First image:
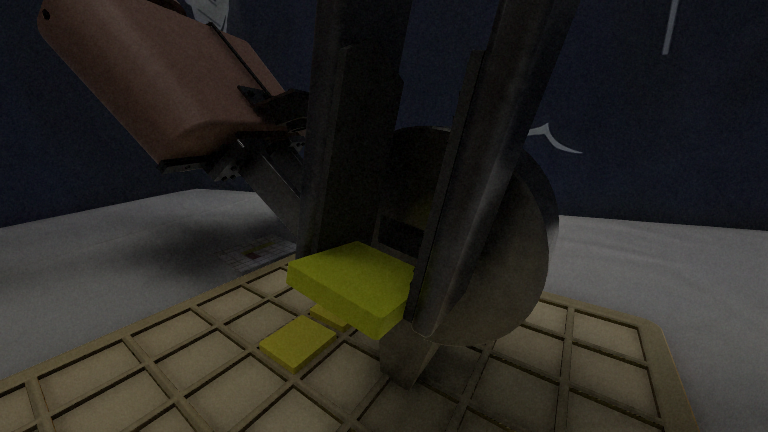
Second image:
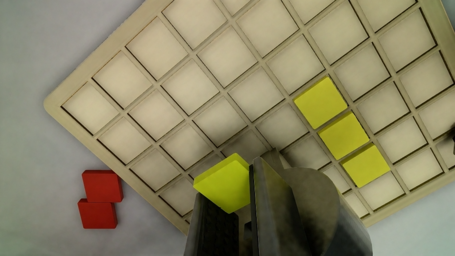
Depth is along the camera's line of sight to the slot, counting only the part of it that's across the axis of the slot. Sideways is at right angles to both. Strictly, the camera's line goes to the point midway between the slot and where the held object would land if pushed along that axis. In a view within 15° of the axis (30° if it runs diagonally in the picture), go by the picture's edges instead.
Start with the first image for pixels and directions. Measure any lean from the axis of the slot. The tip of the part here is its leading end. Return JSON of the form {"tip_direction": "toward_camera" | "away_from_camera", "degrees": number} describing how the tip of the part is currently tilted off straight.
{"tip_direction": "away_from_camera", "degrees": 8}
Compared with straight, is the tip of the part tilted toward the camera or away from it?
The tip is tilted 8° away from the camera.
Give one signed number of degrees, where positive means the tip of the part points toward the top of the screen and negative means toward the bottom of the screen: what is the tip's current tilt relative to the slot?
-4
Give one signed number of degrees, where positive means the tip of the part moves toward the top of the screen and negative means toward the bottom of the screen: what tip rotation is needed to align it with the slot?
4
